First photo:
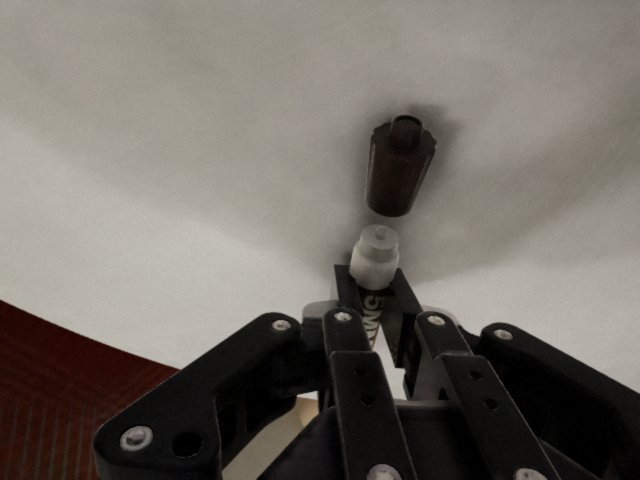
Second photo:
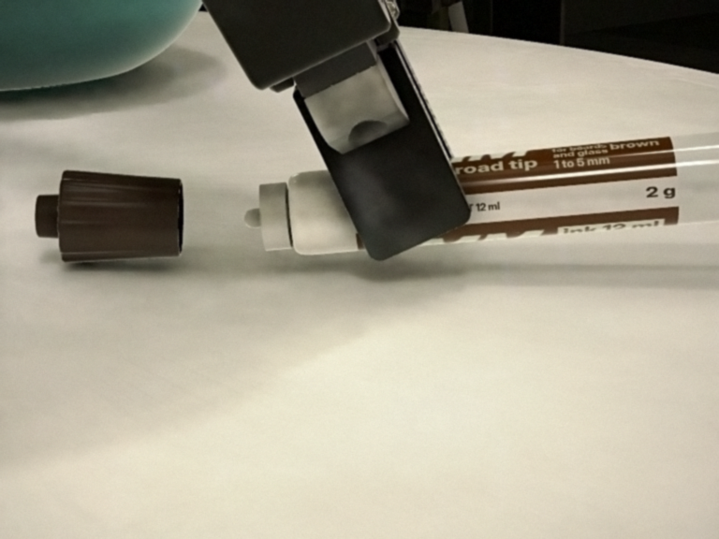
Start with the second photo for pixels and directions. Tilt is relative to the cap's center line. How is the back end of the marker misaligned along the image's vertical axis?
Tilted up
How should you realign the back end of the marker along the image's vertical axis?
Tilt it down
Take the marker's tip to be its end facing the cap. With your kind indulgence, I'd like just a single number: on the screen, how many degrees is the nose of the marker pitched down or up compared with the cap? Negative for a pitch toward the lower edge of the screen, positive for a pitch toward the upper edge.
-6°
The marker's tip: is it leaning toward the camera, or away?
away
